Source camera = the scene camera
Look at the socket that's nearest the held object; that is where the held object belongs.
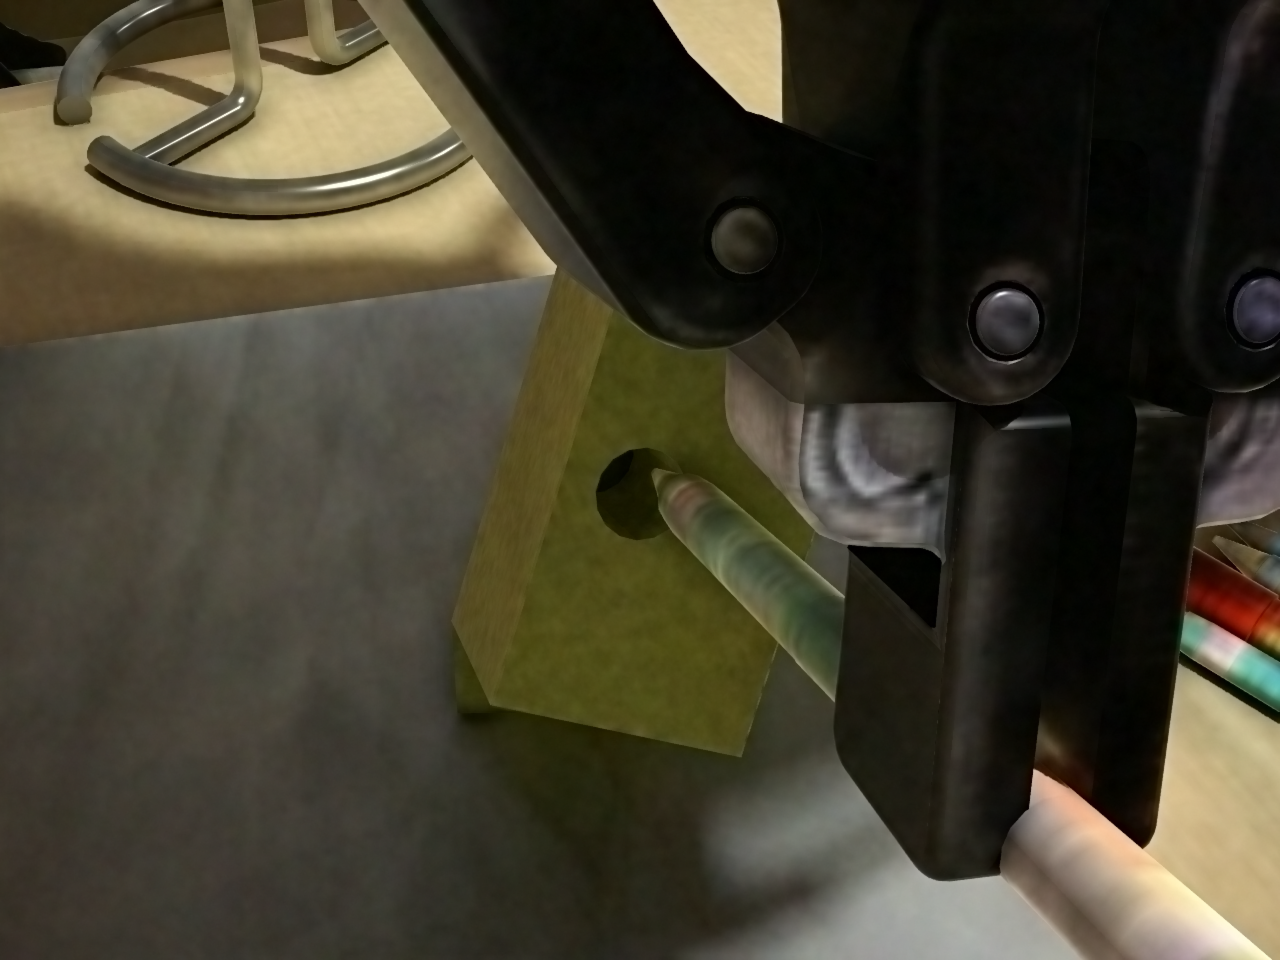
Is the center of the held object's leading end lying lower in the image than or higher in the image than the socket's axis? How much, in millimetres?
higher, 3.0 mm

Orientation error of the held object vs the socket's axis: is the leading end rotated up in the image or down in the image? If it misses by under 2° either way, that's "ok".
up

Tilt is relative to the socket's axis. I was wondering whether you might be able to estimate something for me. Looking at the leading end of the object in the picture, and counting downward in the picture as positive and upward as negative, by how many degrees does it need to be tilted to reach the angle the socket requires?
+2.8°
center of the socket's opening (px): (641, 494)
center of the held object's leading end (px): (655, 472)
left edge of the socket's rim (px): (595, 497)
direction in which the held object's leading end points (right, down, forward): [-0.26, -0.26, 0.93]
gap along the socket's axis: 0.1 mm
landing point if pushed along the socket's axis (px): (655, 472)
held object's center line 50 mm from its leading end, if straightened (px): (774, 565)
